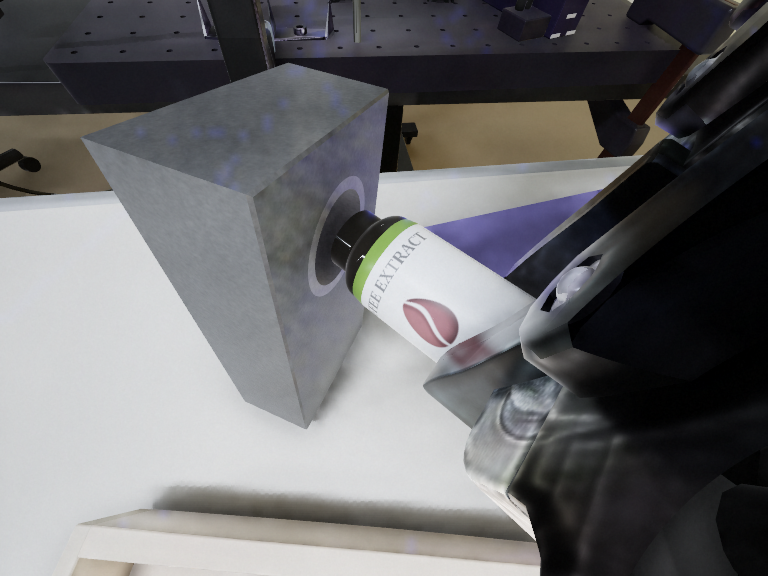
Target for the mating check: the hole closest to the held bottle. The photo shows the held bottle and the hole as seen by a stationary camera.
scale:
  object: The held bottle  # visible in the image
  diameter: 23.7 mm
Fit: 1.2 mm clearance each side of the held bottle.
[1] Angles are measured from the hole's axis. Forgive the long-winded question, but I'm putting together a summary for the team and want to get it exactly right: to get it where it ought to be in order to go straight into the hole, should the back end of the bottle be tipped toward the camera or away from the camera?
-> Away
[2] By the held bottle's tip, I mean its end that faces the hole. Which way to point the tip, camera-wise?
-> Toward the camera.
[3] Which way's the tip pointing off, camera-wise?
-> Away from the camera.
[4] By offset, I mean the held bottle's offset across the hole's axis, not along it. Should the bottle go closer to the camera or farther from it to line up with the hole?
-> Farther
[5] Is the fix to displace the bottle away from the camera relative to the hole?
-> Yes
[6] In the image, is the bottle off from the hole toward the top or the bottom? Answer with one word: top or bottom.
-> top
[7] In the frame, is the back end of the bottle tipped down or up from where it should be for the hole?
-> down
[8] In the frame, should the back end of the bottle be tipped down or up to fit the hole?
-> up
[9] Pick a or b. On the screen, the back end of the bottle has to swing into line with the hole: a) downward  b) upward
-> b
